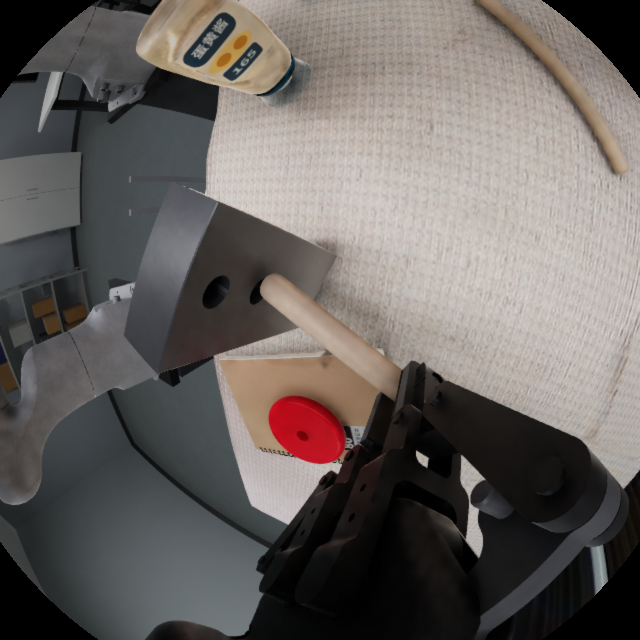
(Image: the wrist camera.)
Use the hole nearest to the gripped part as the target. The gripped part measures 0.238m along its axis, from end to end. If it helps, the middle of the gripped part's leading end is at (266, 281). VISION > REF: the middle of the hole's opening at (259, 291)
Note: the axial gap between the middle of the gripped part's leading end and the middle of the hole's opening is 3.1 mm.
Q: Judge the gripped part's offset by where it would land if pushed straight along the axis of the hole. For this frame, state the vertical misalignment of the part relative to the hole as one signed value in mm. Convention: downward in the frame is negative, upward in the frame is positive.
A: +6.3 mm

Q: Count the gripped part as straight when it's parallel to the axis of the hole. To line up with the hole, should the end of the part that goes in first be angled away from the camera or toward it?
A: away

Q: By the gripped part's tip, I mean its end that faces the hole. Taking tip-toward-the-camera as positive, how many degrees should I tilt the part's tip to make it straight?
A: -5 degrees

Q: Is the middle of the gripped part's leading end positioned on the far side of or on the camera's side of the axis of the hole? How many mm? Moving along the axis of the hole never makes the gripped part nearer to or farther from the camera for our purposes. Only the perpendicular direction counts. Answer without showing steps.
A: 5.9 mm to the camera's side

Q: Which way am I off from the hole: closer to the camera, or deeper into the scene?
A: Closer to the camera.

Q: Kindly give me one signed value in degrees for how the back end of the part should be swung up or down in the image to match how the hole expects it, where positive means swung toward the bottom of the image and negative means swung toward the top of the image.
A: -5°

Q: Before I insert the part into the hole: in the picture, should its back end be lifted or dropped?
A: Lifted
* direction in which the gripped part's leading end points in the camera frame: [-0.79, -0.60, 0.14]
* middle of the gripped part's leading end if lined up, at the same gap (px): (263, 294)
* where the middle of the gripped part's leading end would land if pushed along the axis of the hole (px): (261, 279)
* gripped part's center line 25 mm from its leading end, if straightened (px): (304, 305)
